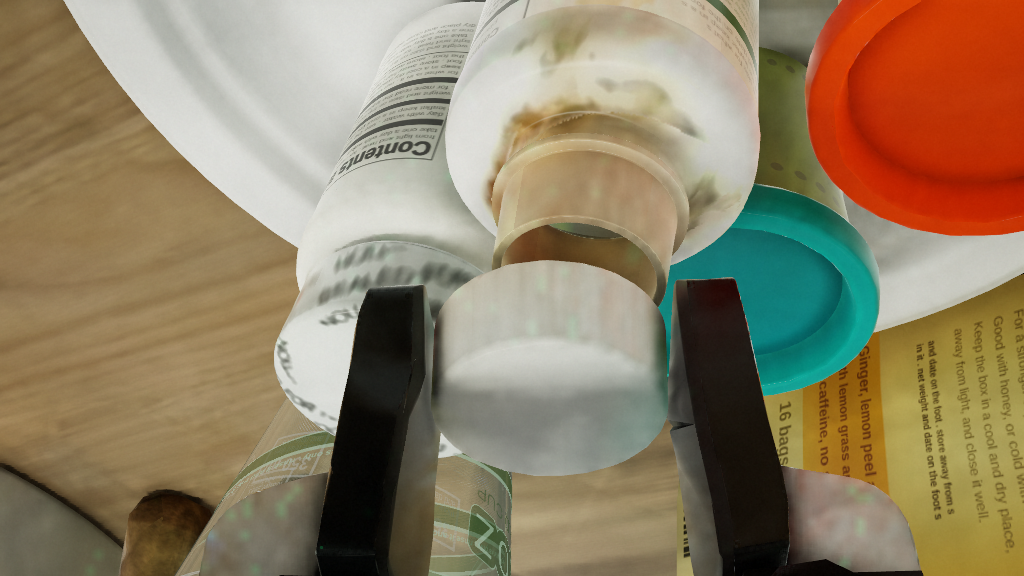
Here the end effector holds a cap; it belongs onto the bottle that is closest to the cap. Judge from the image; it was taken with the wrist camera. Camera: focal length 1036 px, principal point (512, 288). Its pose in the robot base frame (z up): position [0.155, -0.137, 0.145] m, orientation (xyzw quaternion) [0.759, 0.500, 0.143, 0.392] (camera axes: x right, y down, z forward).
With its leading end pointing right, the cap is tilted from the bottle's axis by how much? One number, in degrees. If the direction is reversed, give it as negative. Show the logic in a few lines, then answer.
Leading end at (549, 336)
10 mm back along its center line: (549, 406)
If it were straight, that would be at (536, 405)
The difference has a component of 13.0 px right
At about 8.95 px/mm, that's 13.0 / 8.95 = 1.5 mm
Its rear end leans asin(1.5 / 10) = 9° that way, so its leading end points left
Answer: -9
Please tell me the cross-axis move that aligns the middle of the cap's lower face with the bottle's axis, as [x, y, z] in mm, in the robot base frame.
[-0.6, 2.8, 0.0]
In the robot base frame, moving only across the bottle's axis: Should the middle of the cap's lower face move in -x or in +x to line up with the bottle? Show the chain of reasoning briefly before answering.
Move right ≈ 2.0 mm, along [0.54, 0.84, 0.00]
Move away from the camera ≈ -2.0 mm, along [0.84, -0.54, 0.00]
x: 2.0 × 0.54 + -2.0 × 0.84 = -0.6 mm
Answer: -x
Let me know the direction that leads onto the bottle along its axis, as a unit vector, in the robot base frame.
[0.00, 0.00, -1.00]
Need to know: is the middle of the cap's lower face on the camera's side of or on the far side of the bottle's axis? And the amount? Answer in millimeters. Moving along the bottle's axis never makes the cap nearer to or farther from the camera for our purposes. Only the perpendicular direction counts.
2.0 mm to the far side
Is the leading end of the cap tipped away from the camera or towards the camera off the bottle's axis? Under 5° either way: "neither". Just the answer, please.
neither
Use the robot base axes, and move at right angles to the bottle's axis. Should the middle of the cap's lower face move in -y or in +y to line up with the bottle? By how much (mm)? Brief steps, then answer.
Move right ≈ 2.0 mm, along [0.54, 0.84, 0.00]
Move away from the camera ≈ -2.0 mm, along [0.84, -0.54, 0.00]
y: 2.0 × 0.84 + -2.0 × -0.54 = 2.8 mm
Answer: 2.8 mm +y
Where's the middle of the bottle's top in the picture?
(577, 280)
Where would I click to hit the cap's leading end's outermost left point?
(434, 327)
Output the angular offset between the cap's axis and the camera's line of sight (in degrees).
51
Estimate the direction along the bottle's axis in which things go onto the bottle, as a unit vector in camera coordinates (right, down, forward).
[0.18, -0.74, 0.65]
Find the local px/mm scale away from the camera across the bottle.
5.5
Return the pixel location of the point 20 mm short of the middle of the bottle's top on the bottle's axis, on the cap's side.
(553, 414)
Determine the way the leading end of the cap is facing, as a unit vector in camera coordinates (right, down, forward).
[0.03, -0.75, 0.66]
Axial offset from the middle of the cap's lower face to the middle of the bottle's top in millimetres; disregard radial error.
7.8 mm
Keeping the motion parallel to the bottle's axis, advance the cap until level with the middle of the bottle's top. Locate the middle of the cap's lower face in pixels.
(559, 287)
